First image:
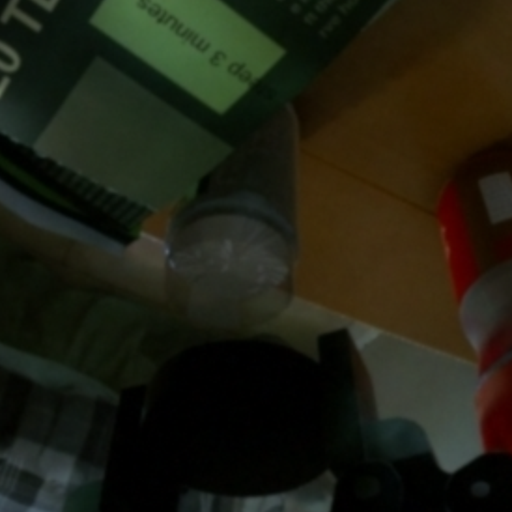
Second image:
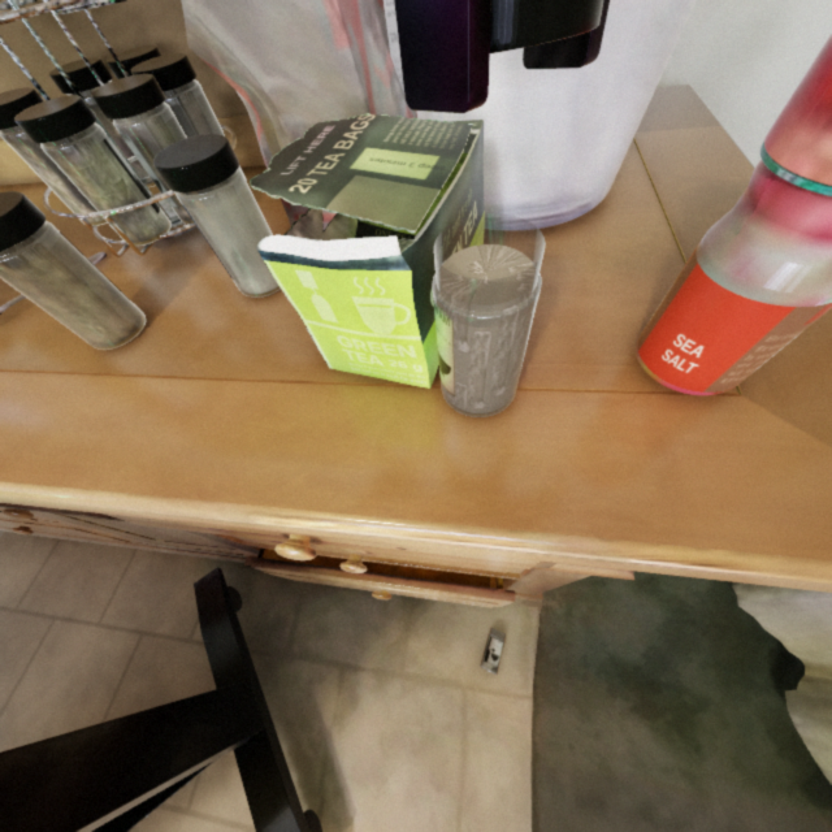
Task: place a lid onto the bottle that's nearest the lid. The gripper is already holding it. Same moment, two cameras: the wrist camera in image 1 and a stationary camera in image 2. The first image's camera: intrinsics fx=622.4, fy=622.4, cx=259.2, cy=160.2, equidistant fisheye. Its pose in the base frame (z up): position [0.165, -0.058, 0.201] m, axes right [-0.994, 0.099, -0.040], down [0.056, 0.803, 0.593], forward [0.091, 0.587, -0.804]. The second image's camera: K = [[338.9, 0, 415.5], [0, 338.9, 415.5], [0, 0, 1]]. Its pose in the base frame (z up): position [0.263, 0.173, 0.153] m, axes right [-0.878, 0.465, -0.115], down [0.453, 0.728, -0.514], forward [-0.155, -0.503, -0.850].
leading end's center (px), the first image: (242, 406)
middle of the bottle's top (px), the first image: (231, 259)
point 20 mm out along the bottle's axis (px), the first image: (225, 308)
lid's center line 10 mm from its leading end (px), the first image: (241, 440)
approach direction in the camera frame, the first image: [0.04, -0.59, 0.80]
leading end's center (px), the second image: (504, 41)
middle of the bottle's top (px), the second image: (486, 272)
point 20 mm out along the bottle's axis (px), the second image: (489, 221)
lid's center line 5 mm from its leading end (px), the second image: (505, 12)
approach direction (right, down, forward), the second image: [0.11, 0.51, 0.85]
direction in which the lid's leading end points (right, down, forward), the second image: [0.13, 0.63, 0.76]
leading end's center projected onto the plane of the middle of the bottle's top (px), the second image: (488, 251)
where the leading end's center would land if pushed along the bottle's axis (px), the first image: (254, 233)
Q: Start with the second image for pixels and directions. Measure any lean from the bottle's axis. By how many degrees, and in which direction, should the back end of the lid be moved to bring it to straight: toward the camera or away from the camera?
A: 8°, toward the camera
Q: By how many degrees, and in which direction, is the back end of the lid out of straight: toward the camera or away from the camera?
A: 8°, away from the camera
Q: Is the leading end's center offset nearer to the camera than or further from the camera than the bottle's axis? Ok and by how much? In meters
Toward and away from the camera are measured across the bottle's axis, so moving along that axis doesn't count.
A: further, 0.0134 m
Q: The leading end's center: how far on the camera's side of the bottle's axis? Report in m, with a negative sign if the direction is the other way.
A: -0.0134
